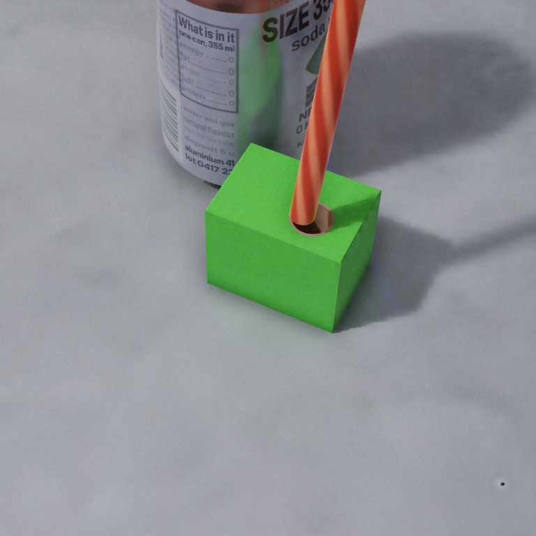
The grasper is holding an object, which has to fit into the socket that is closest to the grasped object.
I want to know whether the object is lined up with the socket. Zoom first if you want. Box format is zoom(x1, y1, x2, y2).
zoom(240, 170, 360, 290)
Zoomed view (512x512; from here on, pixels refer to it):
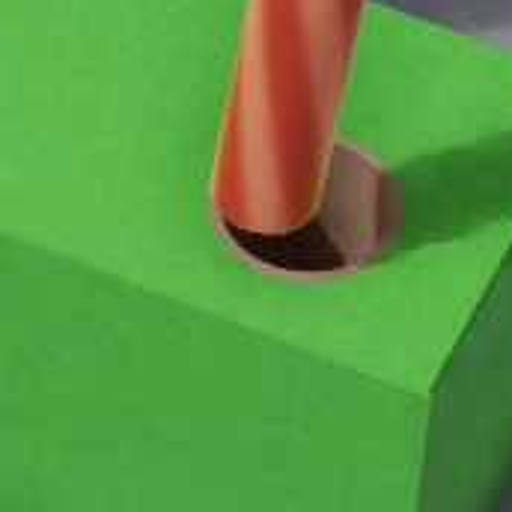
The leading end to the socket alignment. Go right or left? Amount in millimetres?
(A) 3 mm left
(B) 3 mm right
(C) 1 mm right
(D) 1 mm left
B
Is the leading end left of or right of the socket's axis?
left
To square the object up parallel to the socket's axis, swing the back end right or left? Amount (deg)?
6° left
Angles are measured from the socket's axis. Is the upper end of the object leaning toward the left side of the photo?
No
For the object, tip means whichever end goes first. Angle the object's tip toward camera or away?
away
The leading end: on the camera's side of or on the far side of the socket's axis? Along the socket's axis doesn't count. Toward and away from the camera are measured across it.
camera's side
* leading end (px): (263, 198)
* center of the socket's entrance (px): (306, 204)
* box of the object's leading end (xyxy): [208, 160, 318, 236]
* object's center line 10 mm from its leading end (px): (284, 103)
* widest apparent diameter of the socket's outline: 173 px
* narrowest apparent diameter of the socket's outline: 132 px
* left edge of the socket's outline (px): (219, 197)
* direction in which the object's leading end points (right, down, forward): [-0.14, 0.69, 0.71]
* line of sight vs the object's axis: 48°
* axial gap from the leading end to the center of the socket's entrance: 6 mm
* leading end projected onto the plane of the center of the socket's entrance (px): (259, 249)
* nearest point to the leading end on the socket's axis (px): (310, 153)
